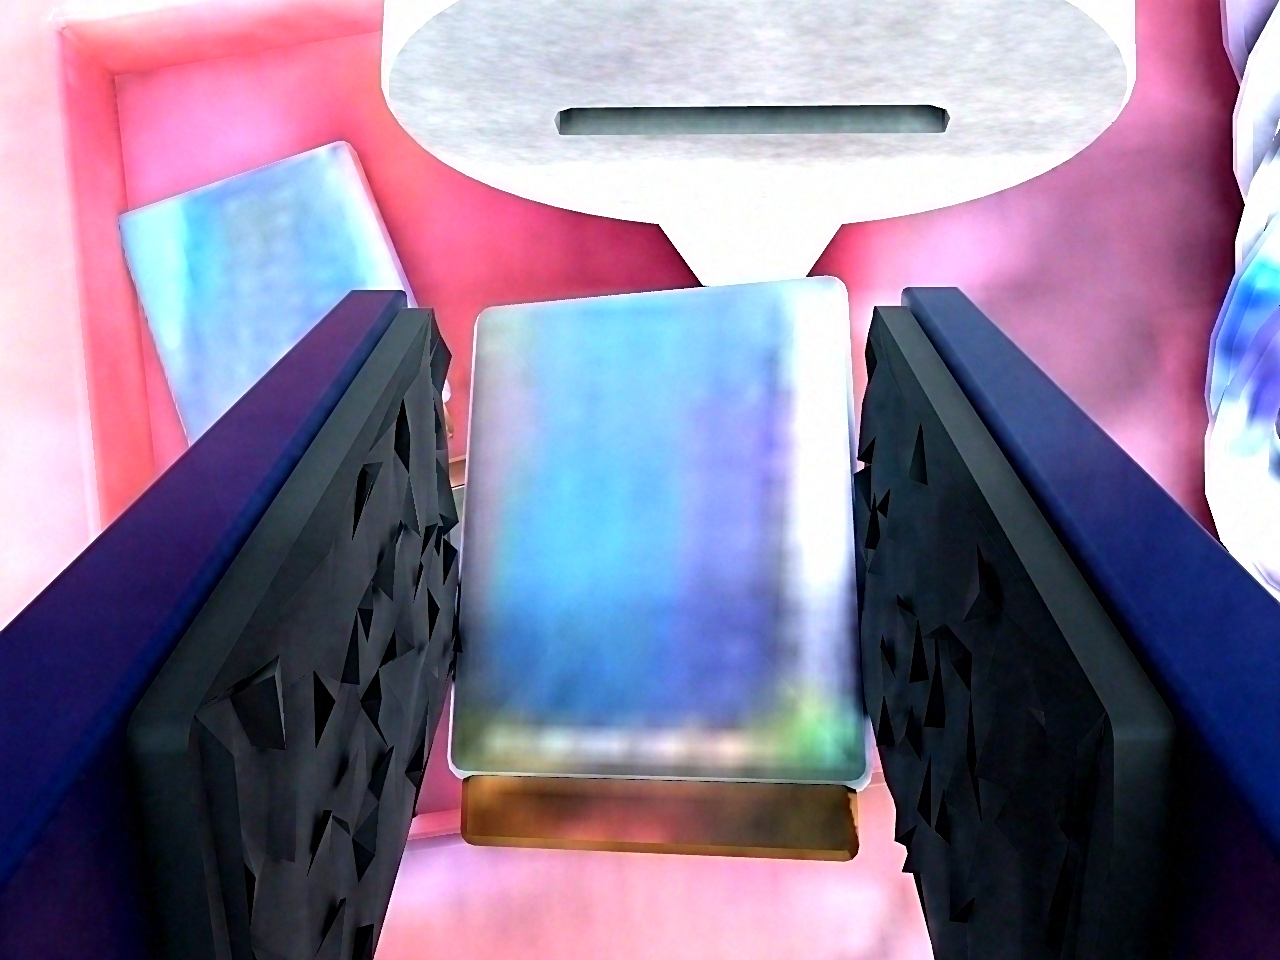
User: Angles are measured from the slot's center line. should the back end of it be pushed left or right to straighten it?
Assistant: left
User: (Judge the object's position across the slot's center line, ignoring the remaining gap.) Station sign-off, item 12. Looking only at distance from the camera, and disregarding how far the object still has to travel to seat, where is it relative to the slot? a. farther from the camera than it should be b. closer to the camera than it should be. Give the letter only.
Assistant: b
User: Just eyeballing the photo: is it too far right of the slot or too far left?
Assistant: It's too far left.
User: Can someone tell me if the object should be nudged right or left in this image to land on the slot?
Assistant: It should be nudged right.
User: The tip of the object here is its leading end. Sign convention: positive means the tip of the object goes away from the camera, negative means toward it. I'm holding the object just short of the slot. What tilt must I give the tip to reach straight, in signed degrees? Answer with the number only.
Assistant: -11
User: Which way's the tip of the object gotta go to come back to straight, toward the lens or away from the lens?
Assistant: Toward
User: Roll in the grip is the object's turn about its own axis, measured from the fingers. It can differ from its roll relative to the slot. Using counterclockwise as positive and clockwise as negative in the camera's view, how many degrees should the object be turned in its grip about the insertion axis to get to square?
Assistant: -7°
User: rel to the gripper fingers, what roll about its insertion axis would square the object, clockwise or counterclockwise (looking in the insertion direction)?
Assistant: clockwise
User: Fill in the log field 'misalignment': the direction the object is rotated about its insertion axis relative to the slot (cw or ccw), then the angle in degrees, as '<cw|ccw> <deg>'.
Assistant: ccw 3
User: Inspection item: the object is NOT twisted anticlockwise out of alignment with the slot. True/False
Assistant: False
